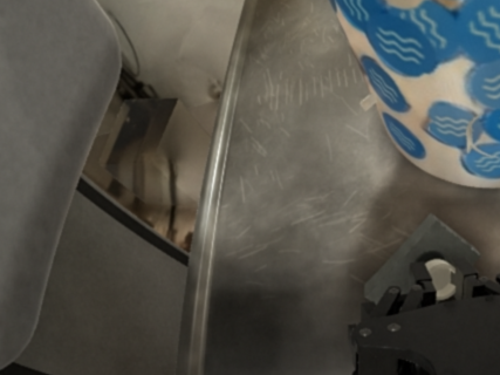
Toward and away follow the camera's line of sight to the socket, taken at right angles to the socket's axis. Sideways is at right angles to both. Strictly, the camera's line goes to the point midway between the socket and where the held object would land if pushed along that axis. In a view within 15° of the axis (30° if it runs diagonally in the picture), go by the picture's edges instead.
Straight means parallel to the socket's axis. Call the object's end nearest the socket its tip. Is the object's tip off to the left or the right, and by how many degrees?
The left, 7°
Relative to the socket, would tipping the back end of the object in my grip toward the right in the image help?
No
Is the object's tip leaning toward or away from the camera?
It's leaning away from the camera.
